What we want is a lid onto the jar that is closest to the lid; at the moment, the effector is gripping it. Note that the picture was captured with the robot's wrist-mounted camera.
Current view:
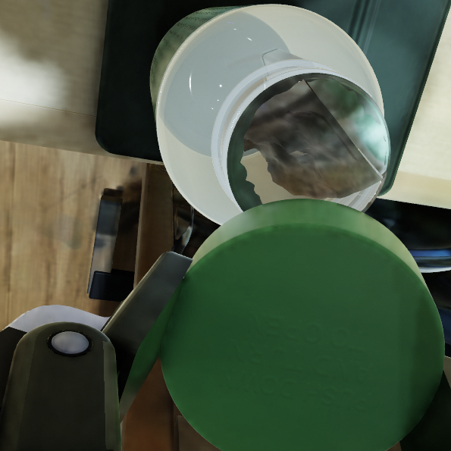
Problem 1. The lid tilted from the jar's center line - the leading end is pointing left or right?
right
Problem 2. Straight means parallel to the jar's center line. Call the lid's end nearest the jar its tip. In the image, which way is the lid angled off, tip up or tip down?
Tip down
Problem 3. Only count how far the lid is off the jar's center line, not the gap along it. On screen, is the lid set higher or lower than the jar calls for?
lower
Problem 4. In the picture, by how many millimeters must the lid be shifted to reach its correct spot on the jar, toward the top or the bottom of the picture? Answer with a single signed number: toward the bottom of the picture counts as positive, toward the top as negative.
-29.6 mm
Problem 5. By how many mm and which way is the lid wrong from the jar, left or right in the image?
12.7 mm left
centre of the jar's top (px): (314,162)
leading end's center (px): (302,318)
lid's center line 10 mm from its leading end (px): (302,340)
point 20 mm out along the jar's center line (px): (340,185)
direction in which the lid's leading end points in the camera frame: [0.02, -0.30, 0.95]
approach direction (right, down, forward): [-0.30, -0.39, 0.87]
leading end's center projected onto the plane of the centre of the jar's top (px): (272,262)
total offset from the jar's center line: 32.2 mm
